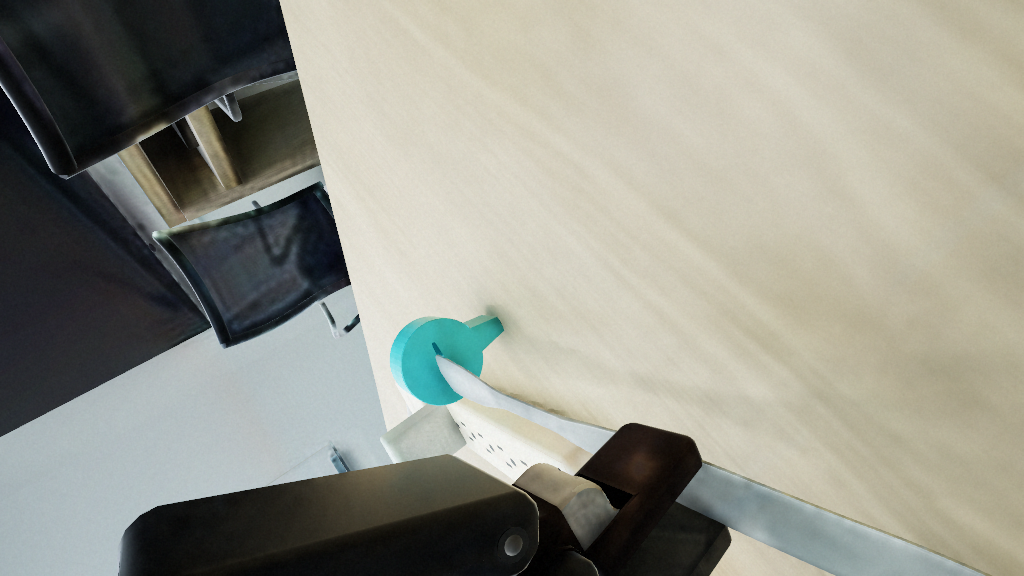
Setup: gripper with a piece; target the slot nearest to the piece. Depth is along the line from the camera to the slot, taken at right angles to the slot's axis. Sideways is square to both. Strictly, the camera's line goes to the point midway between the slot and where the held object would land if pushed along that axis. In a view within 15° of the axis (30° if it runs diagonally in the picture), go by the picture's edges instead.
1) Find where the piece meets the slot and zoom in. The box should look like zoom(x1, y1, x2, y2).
zoom(390, 270, 530, 410)
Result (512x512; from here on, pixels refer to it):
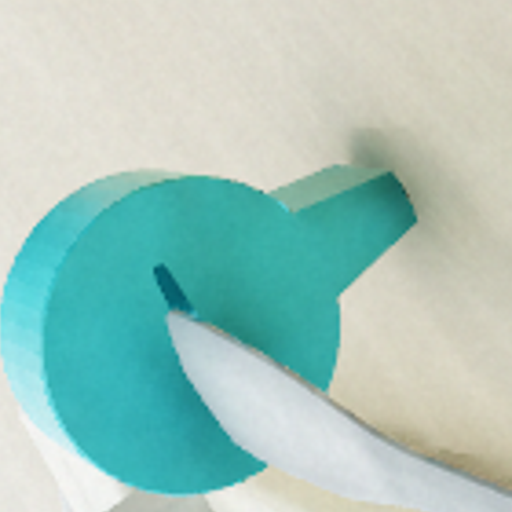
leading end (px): (190, 369)
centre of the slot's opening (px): (197, 336)
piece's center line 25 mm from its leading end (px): (269, 403)
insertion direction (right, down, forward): [-0.47, 0.00, 0.89]
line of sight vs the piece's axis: 26°
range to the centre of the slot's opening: 27.0 cm
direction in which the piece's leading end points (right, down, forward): [-0.51, -0.03, 0.86]
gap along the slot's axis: 3.0 mm
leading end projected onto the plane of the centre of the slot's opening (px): (182, 366)
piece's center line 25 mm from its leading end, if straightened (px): (259, 397)

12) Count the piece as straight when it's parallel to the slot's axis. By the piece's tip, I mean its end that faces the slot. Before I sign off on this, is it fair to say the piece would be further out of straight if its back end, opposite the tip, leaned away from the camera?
Yes

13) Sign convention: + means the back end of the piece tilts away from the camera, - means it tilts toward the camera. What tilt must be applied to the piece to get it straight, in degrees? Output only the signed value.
-4

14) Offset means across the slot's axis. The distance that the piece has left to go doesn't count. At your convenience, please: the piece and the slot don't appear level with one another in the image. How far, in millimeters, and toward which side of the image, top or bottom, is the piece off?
Toward the bottom, 4.6 mm

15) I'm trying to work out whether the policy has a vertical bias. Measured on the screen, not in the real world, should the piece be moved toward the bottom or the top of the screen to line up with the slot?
Top
